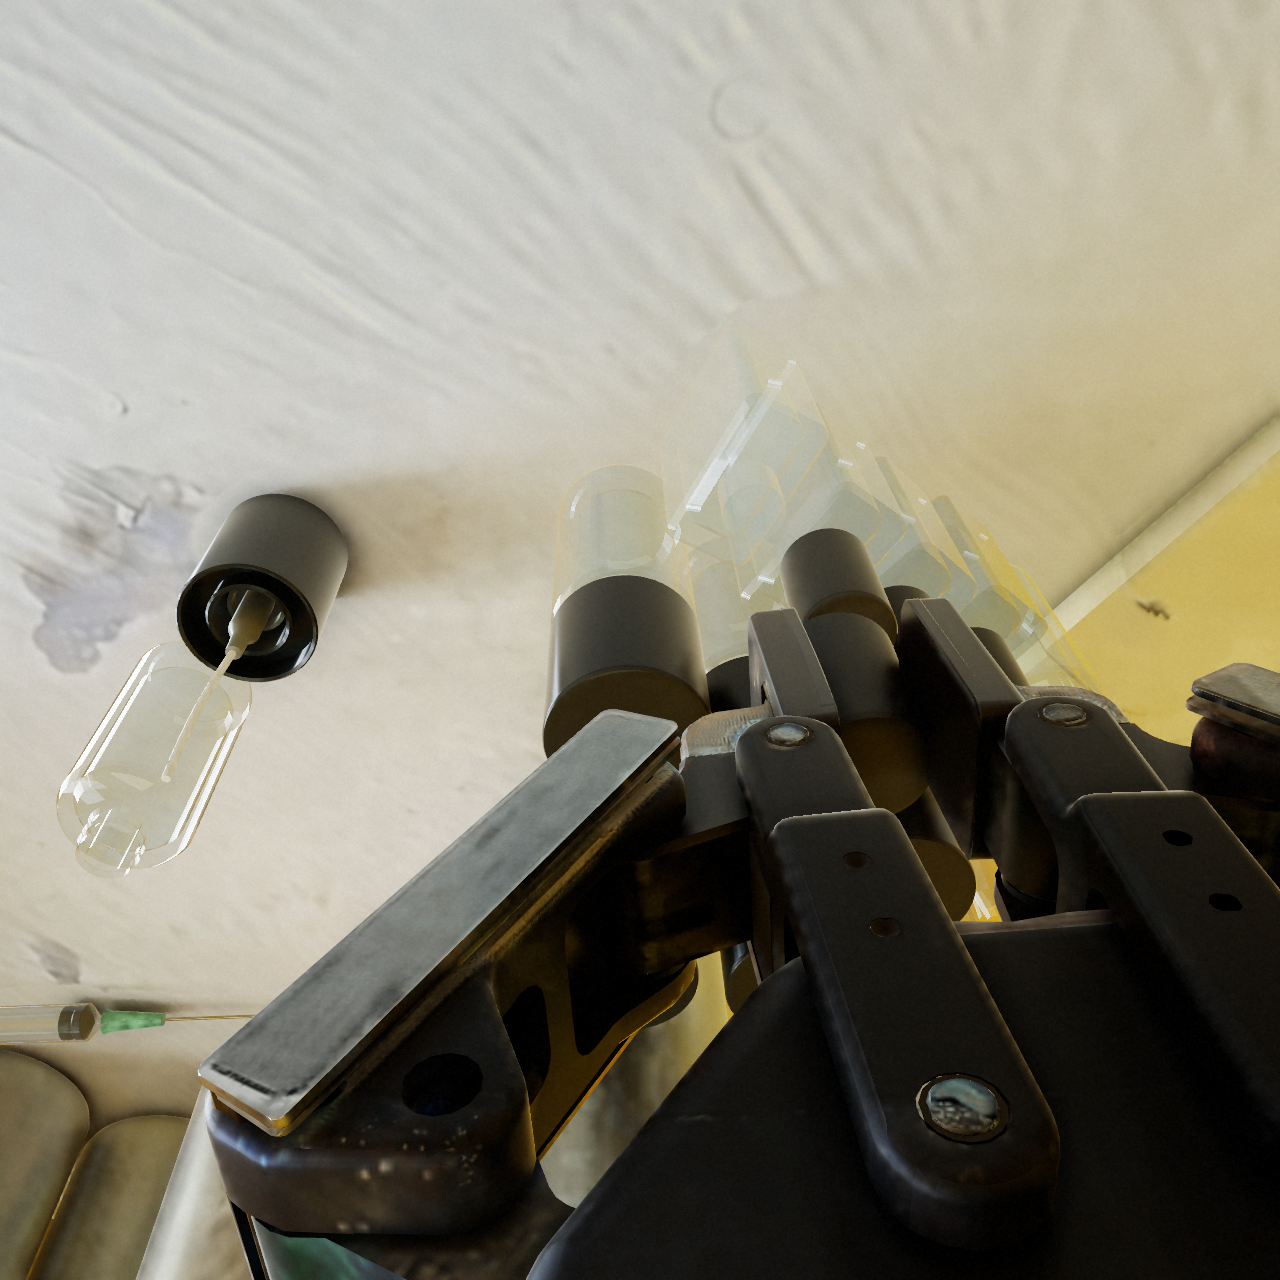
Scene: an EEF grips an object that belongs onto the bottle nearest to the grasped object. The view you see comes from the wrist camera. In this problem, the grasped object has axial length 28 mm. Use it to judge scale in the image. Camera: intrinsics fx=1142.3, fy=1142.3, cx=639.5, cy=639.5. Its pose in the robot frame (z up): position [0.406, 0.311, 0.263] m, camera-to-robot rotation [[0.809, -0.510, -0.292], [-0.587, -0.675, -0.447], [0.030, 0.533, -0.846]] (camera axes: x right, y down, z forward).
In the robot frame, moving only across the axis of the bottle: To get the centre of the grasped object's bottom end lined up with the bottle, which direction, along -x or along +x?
-x
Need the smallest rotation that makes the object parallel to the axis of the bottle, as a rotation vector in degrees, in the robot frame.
[0, 0, 0]
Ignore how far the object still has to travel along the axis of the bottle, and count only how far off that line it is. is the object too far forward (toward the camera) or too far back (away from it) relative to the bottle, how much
too far back, 5.0 mm
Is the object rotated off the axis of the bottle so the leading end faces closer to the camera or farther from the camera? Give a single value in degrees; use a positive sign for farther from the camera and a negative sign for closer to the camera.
-0.3
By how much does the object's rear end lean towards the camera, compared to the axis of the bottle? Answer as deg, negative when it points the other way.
-0.3
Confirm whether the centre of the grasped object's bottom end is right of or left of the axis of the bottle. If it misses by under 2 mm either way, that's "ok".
right
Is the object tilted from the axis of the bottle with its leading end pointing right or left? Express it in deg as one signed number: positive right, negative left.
-0.3
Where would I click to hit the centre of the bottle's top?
(754, 513)
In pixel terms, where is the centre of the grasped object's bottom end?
(834, 663)
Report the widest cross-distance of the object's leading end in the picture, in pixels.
121
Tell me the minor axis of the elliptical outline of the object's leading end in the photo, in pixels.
97
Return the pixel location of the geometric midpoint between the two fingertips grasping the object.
(846, 663)
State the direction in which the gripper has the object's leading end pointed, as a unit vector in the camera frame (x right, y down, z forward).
[-0.04, -0.54, 0.84]
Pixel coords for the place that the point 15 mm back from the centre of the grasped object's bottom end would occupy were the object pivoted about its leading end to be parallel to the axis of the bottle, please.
(851, 718)
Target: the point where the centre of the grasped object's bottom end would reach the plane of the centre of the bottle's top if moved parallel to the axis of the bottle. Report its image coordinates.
(790, 526)
